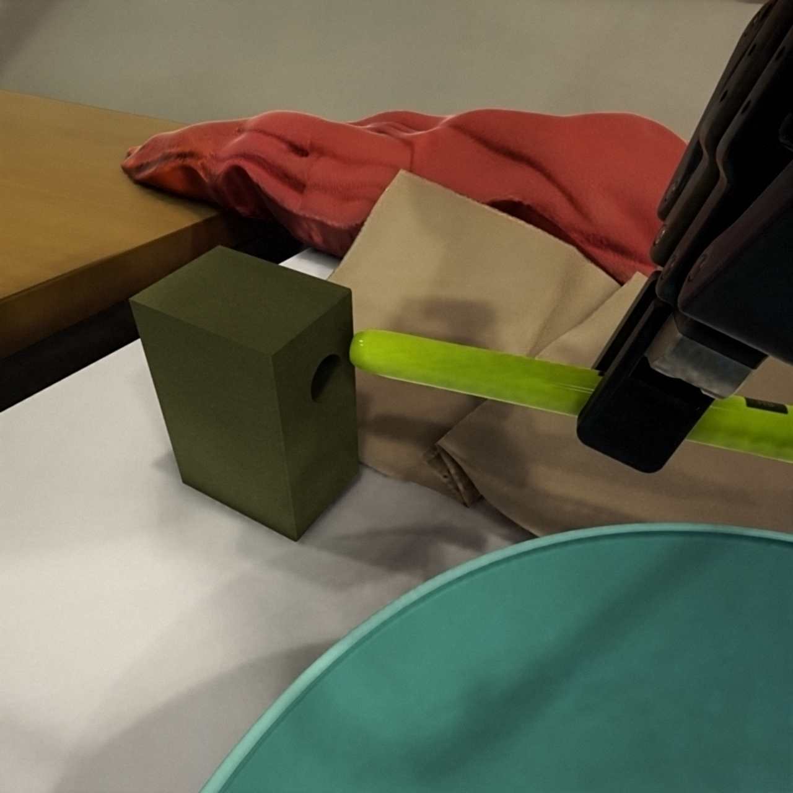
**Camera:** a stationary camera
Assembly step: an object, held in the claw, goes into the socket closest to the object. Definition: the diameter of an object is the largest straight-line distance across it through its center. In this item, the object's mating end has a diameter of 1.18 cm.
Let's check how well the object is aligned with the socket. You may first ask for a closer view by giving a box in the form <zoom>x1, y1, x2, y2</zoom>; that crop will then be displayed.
<zoom>280, 170, 520, 410</zoom>
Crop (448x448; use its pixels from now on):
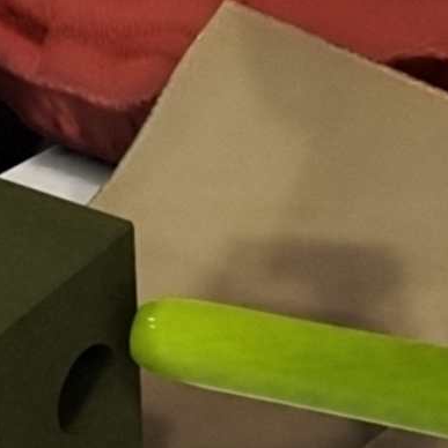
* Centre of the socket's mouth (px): [87, 390]
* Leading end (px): [137, 330]
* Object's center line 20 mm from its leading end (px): [276, 358]
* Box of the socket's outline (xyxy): [57, 343, 115, 437]
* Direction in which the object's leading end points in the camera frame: [-0.96, -0.20, 0.20]
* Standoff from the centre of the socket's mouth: 3.6 mm
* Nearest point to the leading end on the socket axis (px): [108, 398]
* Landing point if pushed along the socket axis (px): [116, 323]
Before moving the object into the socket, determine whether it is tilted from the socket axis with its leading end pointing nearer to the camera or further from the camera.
Nearer
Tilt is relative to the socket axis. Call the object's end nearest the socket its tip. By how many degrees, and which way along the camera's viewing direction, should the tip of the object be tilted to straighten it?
11.4° away from the camera
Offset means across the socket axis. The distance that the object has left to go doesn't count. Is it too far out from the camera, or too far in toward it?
Too far out from the camera, 0.7 mm.
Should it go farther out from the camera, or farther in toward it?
Farther in toward the camera, 0.7 mm.
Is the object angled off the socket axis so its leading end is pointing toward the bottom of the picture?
Yes
